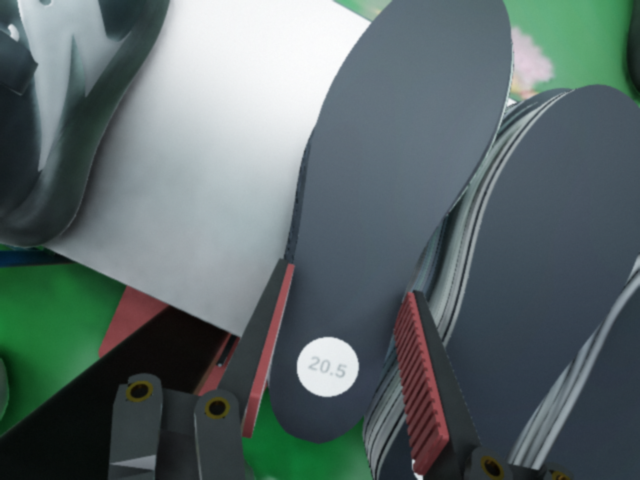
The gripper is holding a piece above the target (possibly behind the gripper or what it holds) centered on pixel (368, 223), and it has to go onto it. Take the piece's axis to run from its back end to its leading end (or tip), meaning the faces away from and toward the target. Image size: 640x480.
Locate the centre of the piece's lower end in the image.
[364, 218]

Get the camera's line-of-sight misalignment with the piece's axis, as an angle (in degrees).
8

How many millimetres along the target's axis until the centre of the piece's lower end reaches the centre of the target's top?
Unclear when looking along the axis: probably 0 to 14 mm. A look from the side would help.

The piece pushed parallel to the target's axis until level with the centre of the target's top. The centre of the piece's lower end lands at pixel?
[363, 217]

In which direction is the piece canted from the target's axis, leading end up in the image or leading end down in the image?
Down

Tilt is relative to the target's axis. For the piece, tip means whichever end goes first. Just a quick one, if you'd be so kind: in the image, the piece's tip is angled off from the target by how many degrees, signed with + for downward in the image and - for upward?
+2°

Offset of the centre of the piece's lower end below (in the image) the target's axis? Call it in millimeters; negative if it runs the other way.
-3

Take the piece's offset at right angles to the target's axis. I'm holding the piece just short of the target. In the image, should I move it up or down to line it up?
down

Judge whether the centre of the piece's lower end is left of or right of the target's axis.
Left

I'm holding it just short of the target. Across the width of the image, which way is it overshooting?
To the left.
